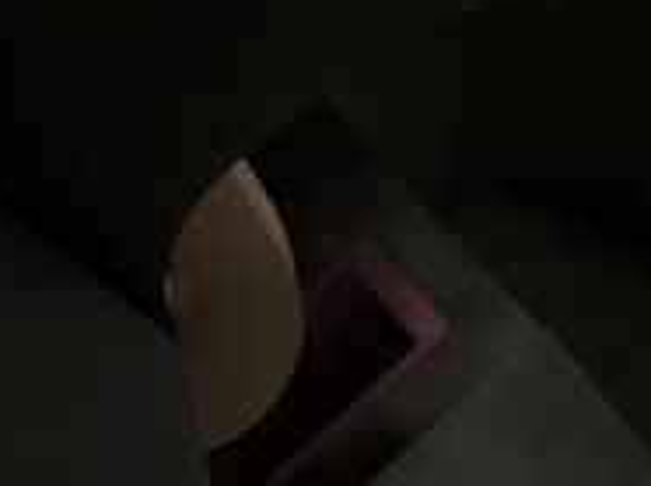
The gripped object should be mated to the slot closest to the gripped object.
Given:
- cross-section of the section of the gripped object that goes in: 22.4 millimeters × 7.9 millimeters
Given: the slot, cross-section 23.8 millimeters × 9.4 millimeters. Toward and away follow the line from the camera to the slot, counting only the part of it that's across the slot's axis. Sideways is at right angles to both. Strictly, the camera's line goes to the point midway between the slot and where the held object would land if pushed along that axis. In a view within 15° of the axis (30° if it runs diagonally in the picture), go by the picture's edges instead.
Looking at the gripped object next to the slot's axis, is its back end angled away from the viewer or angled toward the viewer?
away
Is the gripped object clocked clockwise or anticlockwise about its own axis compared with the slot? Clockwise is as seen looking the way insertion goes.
clockwise
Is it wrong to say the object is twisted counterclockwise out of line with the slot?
Yes
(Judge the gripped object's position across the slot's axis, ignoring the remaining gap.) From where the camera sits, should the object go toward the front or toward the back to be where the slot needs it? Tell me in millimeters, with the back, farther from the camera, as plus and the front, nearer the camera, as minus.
+2.9 mm
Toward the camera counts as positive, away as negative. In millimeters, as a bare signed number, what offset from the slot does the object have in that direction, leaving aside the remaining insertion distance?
2.9
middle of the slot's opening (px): (267, 408)
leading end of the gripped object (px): (212, 418)
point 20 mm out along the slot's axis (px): (137, 271)
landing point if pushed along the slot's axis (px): (258, 465)
